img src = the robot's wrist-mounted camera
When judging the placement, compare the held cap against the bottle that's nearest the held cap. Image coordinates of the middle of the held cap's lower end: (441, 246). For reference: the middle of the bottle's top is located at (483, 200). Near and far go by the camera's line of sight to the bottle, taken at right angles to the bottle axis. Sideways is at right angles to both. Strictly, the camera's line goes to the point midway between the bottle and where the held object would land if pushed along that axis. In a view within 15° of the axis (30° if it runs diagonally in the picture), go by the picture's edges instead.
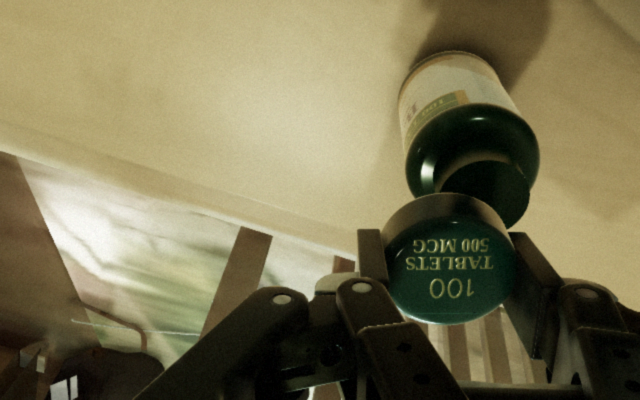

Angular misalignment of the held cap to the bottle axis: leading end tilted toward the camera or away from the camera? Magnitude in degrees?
Toward, 1°
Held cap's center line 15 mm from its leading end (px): (447, 276)
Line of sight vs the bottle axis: 32°
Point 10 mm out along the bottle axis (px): (488, 215)
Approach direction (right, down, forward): [0.09, -0.51, 0.86]
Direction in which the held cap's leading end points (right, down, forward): [0.08, -0.52, 0.85]
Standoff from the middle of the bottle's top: 24.0 mm
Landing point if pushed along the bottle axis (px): (434, 205)
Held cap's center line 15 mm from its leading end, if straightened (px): (447, 276)
